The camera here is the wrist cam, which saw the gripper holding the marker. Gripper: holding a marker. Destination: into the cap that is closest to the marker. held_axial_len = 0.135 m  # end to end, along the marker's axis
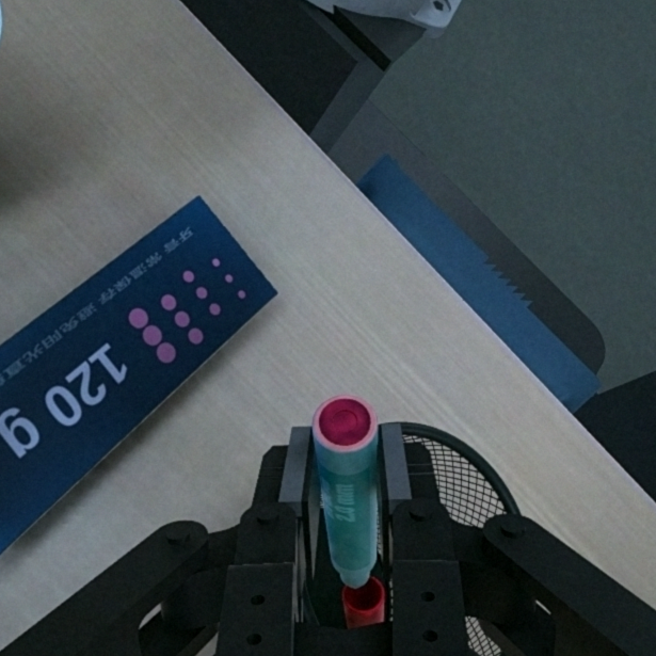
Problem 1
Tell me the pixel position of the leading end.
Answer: [355, 584]
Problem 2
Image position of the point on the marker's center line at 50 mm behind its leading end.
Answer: [352, 540]
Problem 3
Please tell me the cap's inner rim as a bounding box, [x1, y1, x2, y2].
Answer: [345, 577, 381, 609]
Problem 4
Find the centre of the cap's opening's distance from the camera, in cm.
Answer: 30.8 cm
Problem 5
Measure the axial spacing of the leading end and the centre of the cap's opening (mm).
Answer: 3.5 mm
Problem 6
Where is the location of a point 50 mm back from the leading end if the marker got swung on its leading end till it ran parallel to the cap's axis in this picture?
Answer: [350, 510]
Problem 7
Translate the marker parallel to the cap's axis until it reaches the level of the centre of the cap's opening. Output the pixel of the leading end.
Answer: [355, 588]
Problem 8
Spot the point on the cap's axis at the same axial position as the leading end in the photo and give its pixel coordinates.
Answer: [363, 588]
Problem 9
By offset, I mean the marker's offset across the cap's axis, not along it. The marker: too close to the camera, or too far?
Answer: Too far
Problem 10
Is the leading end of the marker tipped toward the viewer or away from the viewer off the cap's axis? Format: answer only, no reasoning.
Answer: Away
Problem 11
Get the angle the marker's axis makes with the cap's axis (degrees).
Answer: 12.8°
